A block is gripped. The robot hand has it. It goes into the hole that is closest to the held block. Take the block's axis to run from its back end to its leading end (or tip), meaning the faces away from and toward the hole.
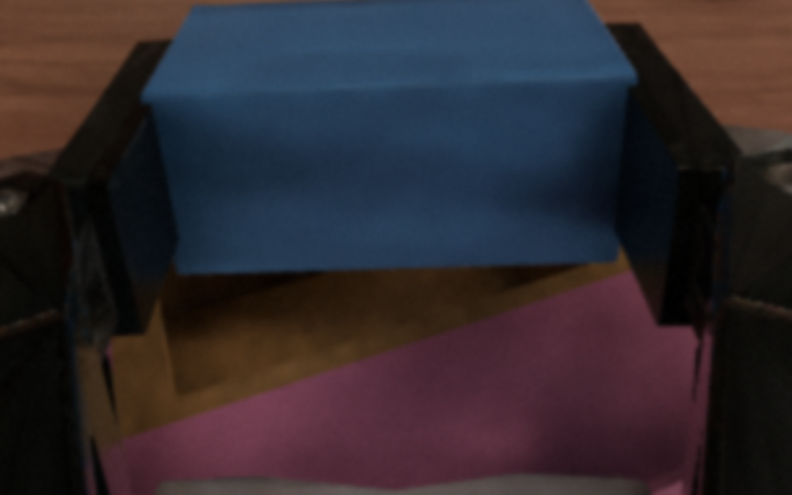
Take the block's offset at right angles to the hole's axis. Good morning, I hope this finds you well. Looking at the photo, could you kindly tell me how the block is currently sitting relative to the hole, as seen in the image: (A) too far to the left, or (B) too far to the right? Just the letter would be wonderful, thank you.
B
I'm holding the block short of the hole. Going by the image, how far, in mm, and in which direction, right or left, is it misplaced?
5.3 mm, right
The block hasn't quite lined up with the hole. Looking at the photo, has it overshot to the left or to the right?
It has overshot to the right.
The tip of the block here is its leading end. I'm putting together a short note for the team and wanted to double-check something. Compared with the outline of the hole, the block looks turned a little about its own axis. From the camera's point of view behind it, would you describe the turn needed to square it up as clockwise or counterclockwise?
Counterclockwise
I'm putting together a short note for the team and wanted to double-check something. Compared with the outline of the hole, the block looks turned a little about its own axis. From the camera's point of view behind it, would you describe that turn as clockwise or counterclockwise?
Clockwise
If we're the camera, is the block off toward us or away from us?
toward us
